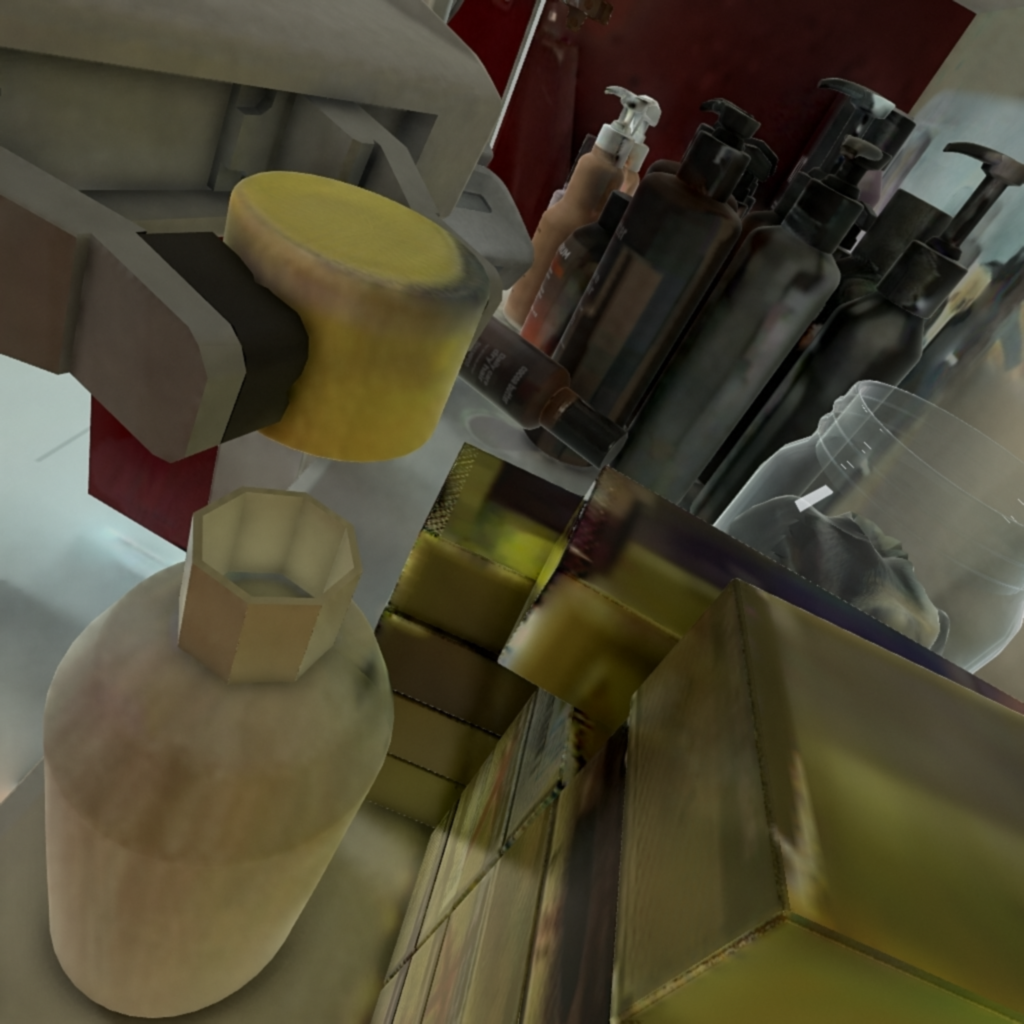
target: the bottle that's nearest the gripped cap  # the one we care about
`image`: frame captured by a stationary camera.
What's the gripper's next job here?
Shift the gripped cap 5.2 mm to the near side. Then push it straight on.
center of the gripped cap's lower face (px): x=326, y=391
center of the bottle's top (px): x=279, y=542
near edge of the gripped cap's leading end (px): x=307, y=459
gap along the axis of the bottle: 27.4 mm
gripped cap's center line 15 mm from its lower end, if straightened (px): x=351, y=301
